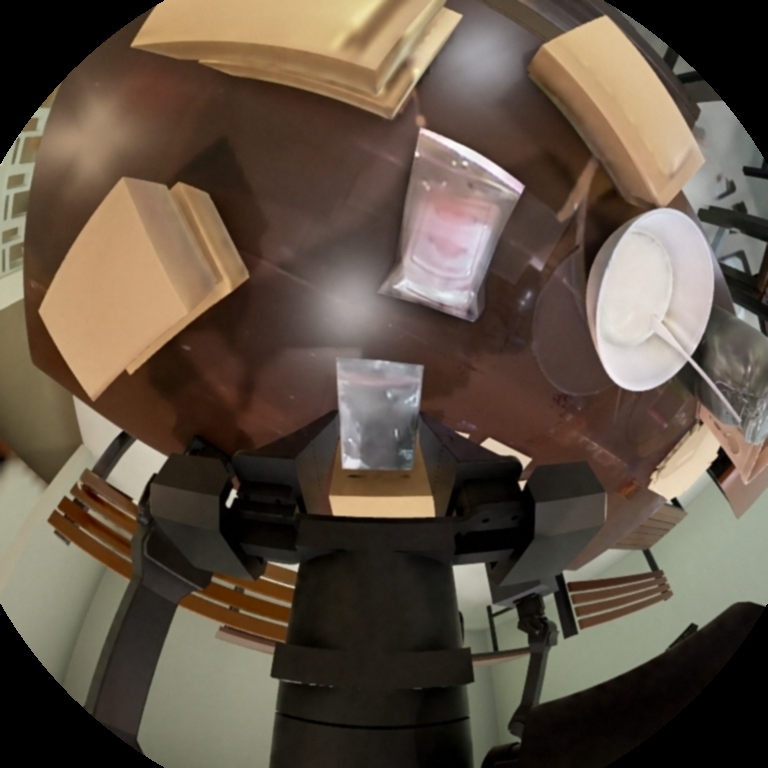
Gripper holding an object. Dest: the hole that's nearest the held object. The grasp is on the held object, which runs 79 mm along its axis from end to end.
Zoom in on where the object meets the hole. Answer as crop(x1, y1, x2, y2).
crop(280, 270, 550, 540)
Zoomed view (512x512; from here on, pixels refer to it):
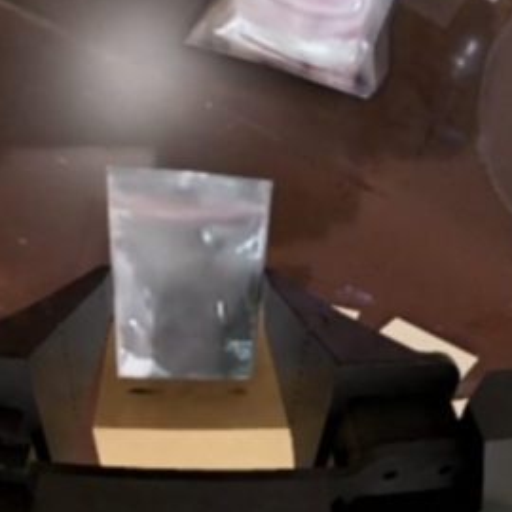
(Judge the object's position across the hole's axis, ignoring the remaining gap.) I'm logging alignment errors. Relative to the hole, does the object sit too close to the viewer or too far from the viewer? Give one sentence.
It sits too close to the viewer.
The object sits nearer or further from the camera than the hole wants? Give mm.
Nearer, 16.3 mm.
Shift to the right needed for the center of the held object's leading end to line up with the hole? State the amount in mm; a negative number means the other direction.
+0.6
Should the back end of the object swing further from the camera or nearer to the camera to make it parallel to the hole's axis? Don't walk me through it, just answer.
nearer
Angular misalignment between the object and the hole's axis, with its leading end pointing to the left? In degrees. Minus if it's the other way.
+1
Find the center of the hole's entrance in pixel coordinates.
[186, 392]
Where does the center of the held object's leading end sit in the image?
[184, 379]
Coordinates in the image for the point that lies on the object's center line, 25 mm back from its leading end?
[184, 321]
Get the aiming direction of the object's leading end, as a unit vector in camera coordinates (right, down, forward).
[-0.01, 0.92, 0.40]
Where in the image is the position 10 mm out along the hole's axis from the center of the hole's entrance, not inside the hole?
[186, 375]
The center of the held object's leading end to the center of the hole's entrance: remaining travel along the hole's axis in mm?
26.0 mm
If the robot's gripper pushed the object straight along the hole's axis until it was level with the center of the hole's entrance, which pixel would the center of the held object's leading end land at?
[186, 423]
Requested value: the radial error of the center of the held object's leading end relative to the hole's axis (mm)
16.3
